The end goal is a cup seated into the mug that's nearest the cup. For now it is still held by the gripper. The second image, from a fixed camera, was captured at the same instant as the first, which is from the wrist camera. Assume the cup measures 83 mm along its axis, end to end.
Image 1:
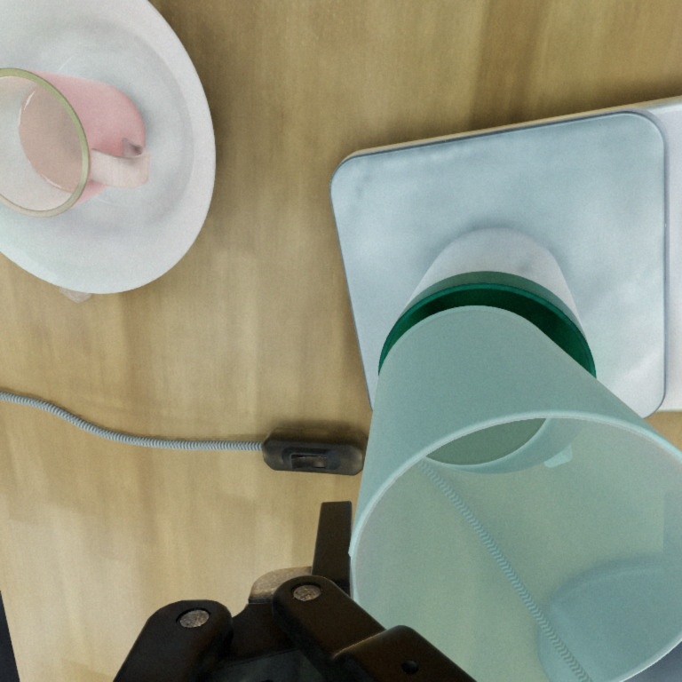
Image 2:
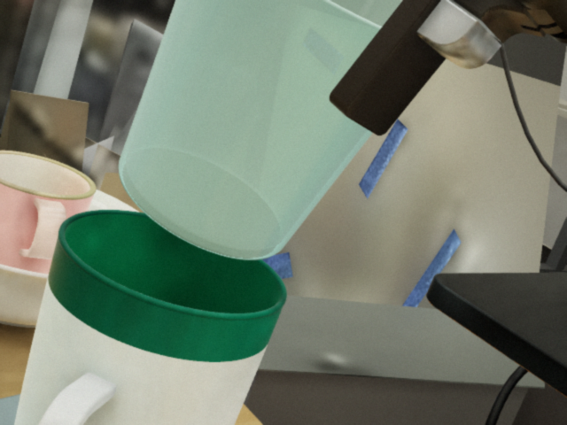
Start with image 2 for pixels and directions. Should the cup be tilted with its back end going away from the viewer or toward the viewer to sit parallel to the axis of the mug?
away
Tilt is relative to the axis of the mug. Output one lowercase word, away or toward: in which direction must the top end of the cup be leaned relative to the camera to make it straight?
away
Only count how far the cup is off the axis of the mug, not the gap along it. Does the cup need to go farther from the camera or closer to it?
Closer to the camera, by 8 mm.
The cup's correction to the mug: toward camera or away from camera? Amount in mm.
Toward camera, 8 mm.
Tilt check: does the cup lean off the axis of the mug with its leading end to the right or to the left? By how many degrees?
9 deg left
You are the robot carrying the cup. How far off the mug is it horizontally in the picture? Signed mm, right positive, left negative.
+3 mm
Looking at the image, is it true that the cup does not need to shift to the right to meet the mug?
Yes
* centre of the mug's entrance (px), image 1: (482, 385)
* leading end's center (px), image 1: (468, 389)
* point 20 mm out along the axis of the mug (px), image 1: (479, 413)
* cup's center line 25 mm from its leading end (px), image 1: (482, 429)
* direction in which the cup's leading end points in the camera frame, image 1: [0.02, -0.39, 0.92]
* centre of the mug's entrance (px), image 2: (176, 257)
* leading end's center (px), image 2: (202, 203)
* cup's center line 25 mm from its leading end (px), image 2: (237, 139)
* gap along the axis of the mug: 17 mm
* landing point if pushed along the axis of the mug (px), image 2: (186, 252)
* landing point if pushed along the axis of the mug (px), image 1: (471, 366)
